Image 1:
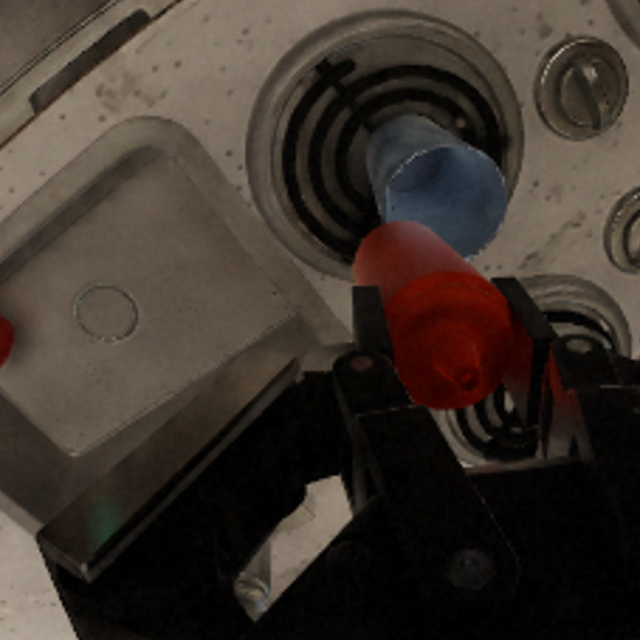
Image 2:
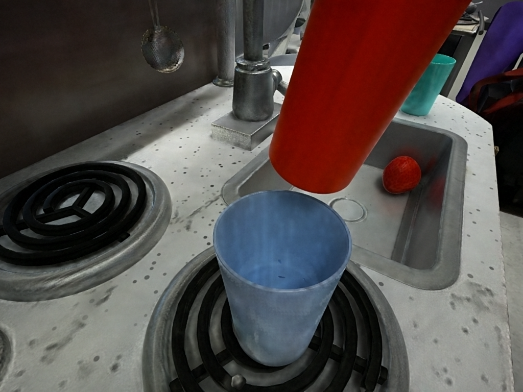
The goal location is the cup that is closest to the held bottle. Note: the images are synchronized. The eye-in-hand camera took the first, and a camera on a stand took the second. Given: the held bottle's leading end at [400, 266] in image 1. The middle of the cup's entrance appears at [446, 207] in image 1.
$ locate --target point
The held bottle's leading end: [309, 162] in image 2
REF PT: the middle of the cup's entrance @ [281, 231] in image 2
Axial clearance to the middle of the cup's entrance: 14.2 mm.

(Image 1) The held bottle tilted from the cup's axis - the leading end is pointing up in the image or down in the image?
down

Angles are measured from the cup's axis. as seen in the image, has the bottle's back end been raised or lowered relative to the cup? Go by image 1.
it's been raised.

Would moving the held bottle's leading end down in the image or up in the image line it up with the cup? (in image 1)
up

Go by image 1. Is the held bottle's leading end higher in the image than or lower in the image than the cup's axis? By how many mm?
lower, 15.6 mm

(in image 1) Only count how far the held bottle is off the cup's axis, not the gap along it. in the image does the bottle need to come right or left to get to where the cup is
right

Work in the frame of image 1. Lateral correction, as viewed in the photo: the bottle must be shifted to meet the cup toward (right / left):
Right
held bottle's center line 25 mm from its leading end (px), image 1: [411, 284]
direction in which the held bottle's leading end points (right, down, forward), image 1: [-0.03, -0.21, 0.98]
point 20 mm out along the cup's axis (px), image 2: [286, 187]
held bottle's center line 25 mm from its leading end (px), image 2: [336, 106]
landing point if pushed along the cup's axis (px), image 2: [305, 191]
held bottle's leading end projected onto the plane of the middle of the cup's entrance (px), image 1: [391, 250]

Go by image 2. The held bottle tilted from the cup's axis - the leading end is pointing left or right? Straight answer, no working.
left

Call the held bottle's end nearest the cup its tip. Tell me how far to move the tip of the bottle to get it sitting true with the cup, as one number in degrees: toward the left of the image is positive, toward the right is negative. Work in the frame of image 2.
-13°
